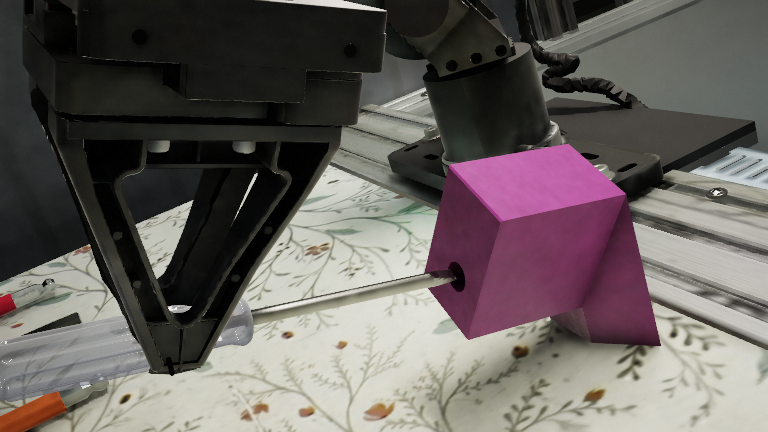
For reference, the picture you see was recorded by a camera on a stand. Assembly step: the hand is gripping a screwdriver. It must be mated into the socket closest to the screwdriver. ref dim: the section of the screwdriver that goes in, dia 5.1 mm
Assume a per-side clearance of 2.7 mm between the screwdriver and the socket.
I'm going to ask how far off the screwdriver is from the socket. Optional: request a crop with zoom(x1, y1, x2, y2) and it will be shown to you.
zoom(350, 190, 500, 340)
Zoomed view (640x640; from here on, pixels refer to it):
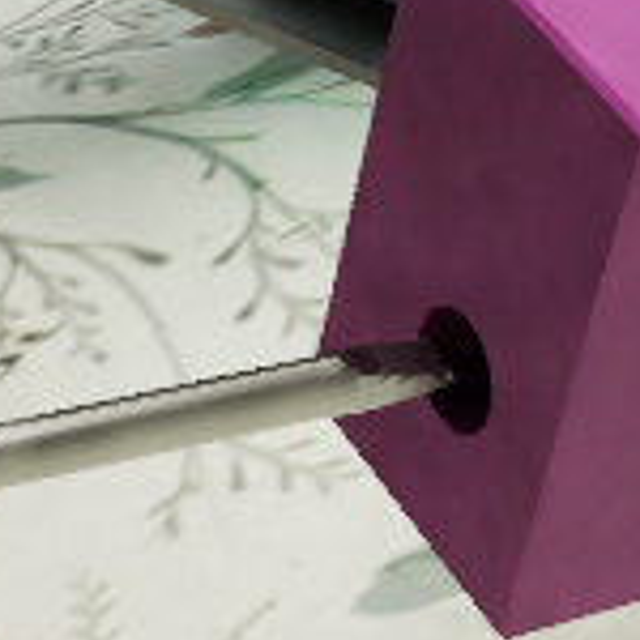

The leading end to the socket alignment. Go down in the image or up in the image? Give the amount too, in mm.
1.0 mm down

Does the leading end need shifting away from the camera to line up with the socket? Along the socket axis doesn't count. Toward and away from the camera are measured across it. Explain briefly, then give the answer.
Leading end at [440, 360], socket at [454, 370]
Gap along the axis ≈ 2.7 mm
Pushed straight in, it lands at [469, 353]
Its miss has a component of 18.8 px towards the camera
Scale that way ≈ 6.58 px/mm
Offset = 18.8 / 6.58 = 2.9 mm
Final answer: Yes

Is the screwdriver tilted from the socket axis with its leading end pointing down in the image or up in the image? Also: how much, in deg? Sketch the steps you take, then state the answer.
Leading end at [440, 360]
30 mm back along its center line: [93, 436]
If it were straight, that would be at [97, 444]
The difference has a component of 9.4 px up in the image
At about 13.64 px/mm, that's 9.4 / 13.64 = 0.7 mm
Its rear end leans asin(0.7 / 30) = 1° that way, so its leading end points down in the image
Final answer: 1° down

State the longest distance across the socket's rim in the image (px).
134

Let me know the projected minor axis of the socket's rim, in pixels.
68

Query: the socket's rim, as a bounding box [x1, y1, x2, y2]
[418, 305, 492, 435]

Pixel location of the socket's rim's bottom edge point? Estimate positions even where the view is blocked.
[471, 435]

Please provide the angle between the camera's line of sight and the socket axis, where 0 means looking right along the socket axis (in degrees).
59

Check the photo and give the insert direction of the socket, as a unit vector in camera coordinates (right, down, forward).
[0.88, -0.17, 0.45]
